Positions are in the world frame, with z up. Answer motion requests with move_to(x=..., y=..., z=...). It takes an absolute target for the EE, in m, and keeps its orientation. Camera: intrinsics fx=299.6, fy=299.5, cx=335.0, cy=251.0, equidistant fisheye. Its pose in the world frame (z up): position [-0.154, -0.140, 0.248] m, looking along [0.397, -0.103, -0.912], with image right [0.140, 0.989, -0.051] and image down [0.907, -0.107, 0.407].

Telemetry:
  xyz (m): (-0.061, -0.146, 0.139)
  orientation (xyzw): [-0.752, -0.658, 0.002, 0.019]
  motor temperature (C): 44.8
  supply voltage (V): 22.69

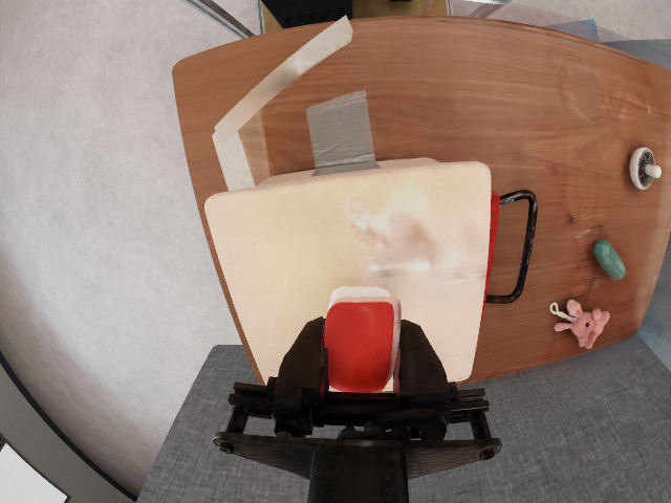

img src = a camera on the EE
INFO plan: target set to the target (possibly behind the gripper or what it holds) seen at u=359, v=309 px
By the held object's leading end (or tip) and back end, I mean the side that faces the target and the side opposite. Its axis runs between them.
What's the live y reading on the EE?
-0.146

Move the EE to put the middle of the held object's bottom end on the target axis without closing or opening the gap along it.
move_to(x=-0.052, y=-0.146, z=0.139)

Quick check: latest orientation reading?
[-0.752, -0.658, 0.002, 0.019]
